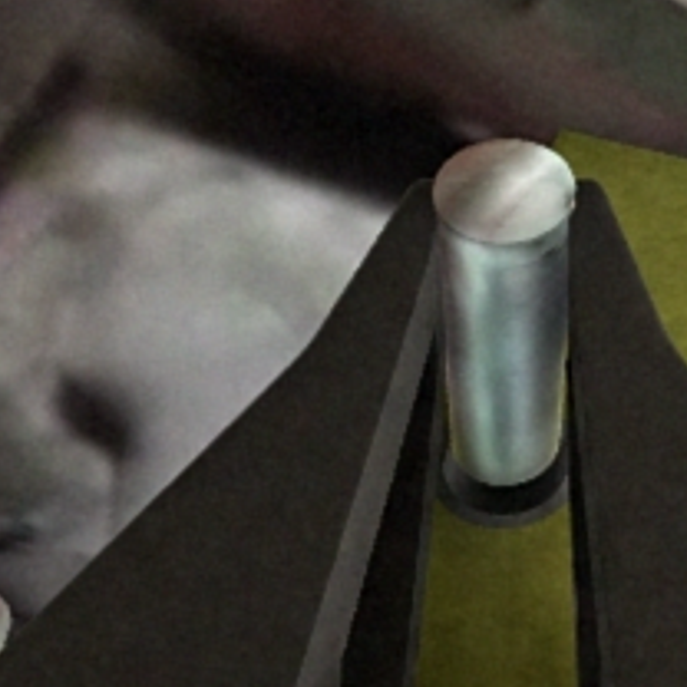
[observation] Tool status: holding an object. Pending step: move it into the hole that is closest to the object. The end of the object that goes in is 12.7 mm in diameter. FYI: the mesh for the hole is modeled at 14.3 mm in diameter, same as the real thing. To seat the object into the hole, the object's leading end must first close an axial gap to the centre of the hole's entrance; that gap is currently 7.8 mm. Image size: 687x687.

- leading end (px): (505, 441)
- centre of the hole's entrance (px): (506, 462)
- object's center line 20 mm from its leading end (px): (505, 326)
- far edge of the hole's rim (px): (506, 412)
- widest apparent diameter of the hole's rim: 125 px
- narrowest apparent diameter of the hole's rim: 101 px
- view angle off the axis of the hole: 38°
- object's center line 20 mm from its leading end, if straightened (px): (506, 315)
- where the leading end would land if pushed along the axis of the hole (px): (505, 486)
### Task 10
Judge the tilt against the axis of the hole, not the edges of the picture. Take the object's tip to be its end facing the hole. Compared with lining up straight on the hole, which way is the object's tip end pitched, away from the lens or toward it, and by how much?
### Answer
Away from the lens, 4°
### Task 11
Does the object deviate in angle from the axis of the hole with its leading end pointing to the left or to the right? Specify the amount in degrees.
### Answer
0°
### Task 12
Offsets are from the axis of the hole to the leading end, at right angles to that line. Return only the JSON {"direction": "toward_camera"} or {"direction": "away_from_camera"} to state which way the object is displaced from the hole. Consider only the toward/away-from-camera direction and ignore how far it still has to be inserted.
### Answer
{"direction": "toward_camera"}
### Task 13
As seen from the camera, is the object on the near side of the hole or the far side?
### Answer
near
